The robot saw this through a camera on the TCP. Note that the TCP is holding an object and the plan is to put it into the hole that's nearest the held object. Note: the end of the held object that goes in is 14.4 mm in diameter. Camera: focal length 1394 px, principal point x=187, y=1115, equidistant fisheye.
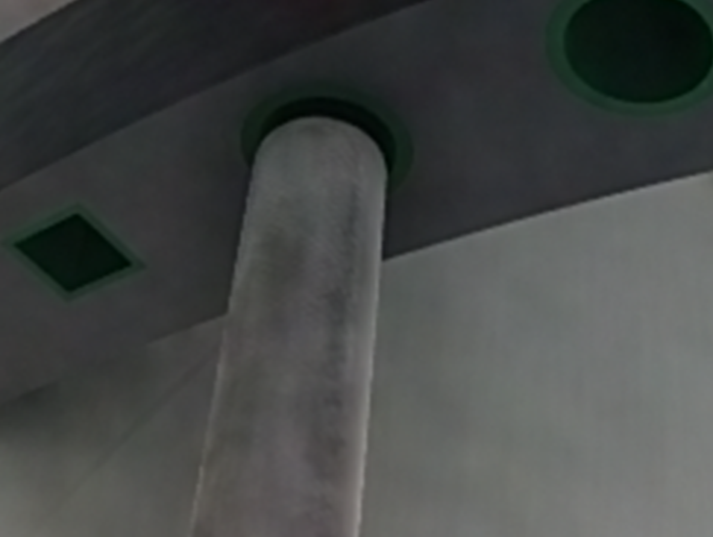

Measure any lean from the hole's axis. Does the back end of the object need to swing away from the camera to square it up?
Yes
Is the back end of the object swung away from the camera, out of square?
No
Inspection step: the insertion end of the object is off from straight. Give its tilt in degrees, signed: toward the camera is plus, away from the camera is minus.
-4.9°
